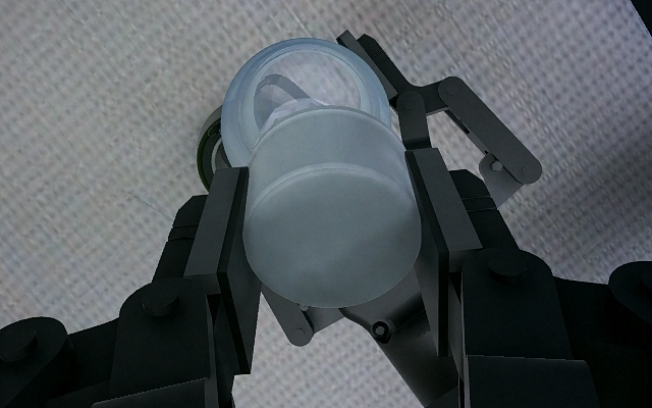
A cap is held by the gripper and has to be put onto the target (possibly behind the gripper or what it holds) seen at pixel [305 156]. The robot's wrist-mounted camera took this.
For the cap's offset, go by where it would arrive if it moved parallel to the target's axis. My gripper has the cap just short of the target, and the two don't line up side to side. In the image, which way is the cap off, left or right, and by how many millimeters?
Right, 5 mm
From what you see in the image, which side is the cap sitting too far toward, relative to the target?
The right
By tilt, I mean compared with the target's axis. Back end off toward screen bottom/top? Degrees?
Toward screen bottom, 20°
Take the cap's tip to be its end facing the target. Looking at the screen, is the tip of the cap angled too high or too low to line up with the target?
Too high
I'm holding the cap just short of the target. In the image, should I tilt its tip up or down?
Down
